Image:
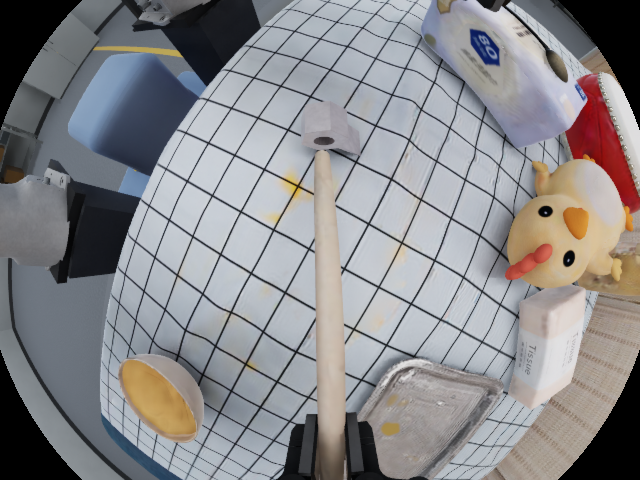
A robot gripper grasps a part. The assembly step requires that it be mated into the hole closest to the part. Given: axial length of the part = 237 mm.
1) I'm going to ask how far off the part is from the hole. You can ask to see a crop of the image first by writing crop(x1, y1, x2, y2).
crop(280, 110, 380, 210)
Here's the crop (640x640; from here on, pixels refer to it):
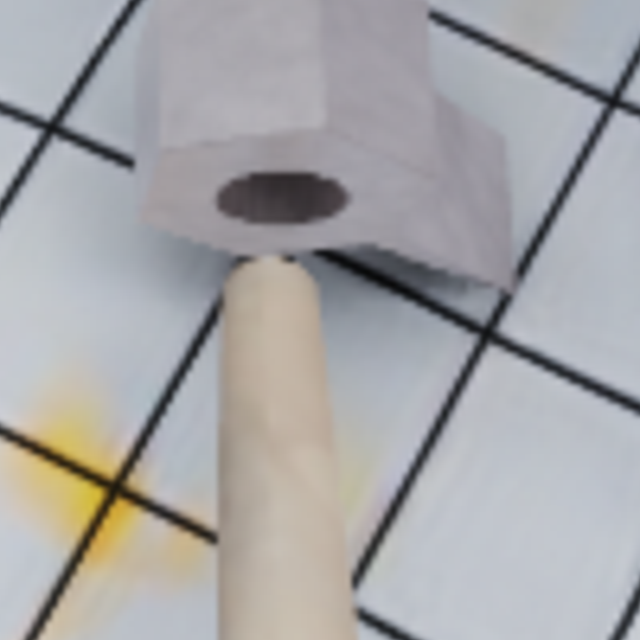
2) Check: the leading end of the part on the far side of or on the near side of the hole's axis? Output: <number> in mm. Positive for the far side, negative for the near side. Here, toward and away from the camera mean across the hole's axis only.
-4.1
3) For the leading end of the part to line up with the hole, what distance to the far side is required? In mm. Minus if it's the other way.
4.1
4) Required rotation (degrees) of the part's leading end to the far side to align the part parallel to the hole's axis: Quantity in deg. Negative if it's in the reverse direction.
-28
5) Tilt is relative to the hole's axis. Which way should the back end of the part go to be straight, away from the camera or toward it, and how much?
Away from the camera, 28 degrees.
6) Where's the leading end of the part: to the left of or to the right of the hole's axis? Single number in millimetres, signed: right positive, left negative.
-1.8
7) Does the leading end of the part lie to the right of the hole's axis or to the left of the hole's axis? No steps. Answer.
left
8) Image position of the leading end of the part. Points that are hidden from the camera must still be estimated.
(269, 288)
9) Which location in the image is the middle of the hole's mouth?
(282, 199)
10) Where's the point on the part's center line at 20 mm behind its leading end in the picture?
(273, 397)
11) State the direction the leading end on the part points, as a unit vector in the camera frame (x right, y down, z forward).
[-0.02, -0.87, 0.49]
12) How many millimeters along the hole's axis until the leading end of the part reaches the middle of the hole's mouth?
14.5 mm
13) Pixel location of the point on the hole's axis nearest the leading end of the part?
(283, 300)
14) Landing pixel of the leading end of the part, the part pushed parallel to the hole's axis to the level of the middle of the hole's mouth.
(267, 186)
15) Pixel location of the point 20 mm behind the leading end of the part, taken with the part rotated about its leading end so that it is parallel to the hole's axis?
(271, 440)
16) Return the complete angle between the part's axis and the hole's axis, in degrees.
28
